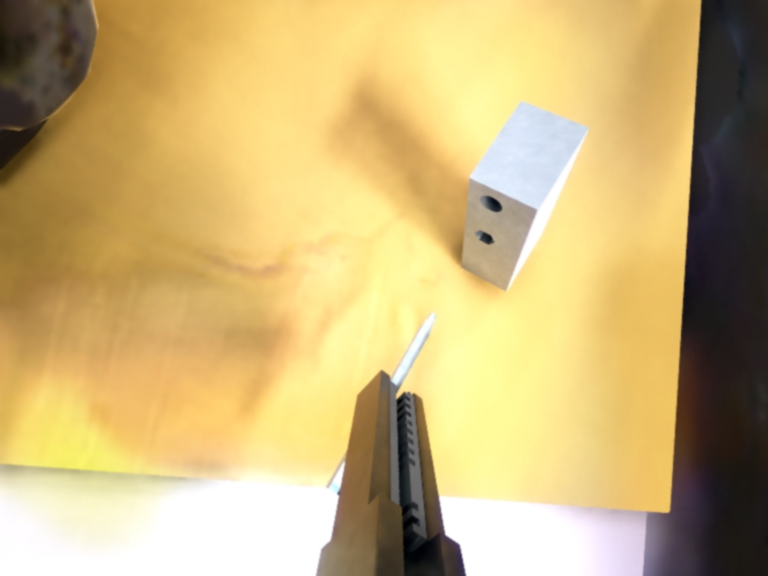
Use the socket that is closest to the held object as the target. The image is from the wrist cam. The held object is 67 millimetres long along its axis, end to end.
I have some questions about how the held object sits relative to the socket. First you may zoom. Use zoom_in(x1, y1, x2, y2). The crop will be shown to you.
zoom_in(380, 190, 580, 390)
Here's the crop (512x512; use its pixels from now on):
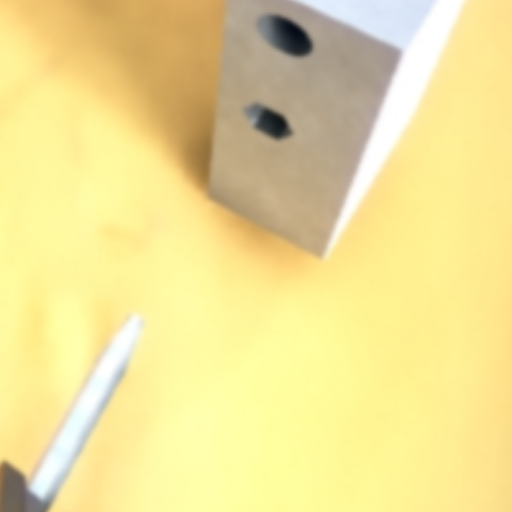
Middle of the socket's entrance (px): (267, 121)
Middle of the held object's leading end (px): (136, 318)
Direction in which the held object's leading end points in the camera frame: [0.49, -0.77, 0.41]
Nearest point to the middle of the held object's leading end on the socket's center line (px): (146, 310)
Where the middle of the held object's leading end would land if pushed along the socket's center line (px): (252, 137)
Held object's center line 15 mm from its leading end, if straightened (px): (79, 407)

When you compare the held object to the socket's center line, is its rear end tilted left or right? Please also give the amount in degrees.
Right, 3.2 degrees

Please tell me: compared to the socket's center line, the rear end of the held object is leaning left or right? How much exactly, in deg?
Right, 3.2 degrees

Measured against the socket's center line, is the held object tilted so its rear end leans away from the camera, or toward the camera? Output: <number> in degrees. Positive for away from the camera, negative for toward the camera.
-10.9

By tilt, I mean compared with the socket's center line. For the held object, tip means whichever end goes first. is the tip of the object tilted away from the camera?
yes

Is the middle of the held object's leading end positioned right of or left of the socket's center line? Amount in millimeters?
Left, 0.5 mm

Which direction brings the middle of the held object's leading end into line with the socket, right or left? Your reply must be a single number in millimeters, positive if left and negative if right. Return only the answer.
-0.5

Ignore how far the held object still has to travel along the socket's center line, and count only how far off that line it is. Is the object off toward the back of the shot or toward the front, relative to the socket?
Toward the back

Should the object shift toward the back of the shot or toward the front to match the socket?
Toward the front
